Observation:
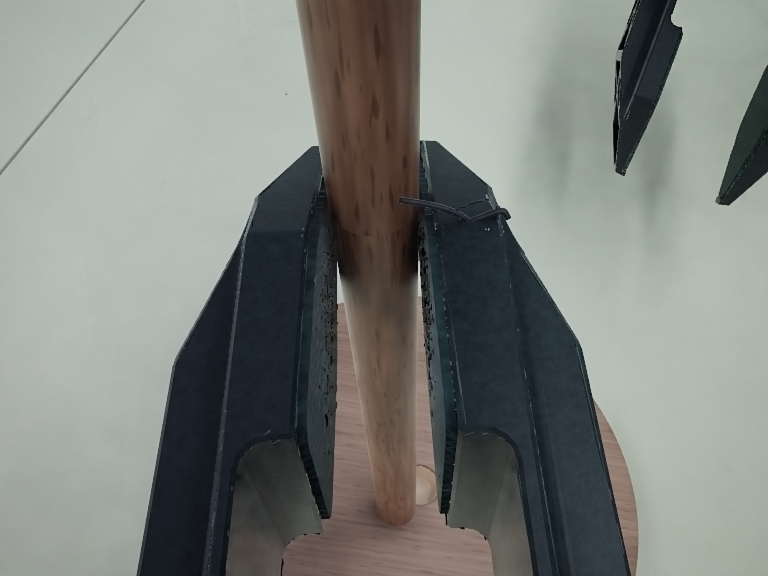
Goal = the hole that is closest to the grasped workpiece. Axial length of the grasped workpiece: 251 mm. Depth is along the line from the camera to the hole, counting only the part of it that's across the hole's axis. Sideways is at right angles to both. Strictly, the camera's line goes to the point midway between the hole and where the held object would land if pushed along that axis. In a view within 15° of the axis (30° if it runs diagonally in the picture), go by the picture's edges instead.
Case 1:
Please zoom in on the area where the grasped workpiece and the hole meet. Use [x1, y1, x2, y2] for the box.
[320, 386, 510, 576]
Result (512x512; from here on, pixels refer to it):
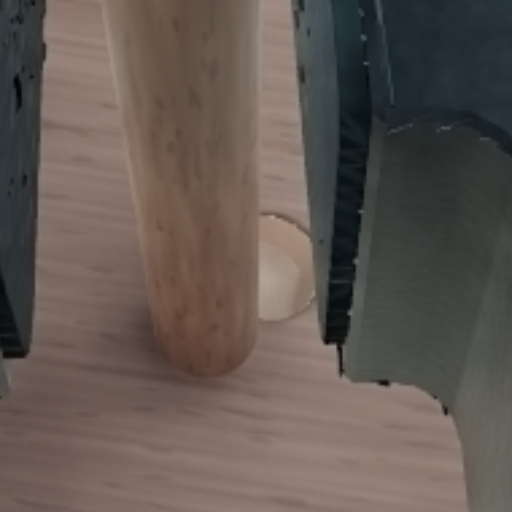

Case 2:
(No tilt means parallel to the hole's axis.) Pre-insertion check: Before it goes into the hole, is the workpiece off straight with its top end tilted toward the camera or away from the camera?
Its top end is tilted 6° toward the camera.

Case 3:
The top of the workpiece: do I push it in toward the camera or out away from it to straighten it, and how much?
Out away from the camera, 6 degrees

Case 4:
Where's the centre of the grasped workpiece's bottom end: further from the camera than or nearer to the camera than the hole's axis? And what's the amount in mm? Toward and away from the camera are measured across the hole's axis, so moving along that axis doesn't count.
11.5 mm nearer

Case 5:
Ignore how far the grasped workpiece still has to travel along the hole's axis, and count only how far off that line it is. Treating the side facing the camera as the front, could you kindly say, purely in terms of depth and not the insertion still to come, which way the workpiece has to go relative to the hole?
Toward the back

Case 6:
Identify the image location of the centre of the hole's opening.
(268, 264)

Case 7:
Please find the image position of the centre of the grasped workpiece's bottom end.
(206, 326)

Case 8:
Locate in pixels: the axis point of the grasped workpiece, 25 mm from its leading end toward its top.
(201, 262)

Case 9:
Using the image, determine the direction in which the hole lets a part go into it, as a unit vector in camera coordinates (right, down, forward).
[-0.13, 0.54, 0.83]

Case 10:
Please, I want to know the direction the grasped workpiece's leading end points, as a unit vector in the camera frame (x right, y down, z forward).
[0.03, 0.52, 0.85]

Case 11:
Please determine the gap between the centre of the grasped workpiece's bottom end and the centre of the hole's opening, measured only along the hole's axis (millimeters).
3.8

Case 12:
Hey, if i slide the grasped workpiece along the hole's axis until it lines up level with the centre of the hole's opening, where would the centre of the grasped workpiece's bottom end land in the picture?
(201, 336)

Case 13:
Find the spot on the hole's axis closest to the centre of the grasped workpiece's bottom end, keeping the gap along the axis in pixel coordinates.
(274, 254)

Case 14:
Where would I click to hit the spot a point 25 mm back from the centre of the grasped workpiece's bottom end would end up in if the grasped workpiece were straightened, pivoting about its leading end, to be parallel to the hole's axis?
(240, 256)
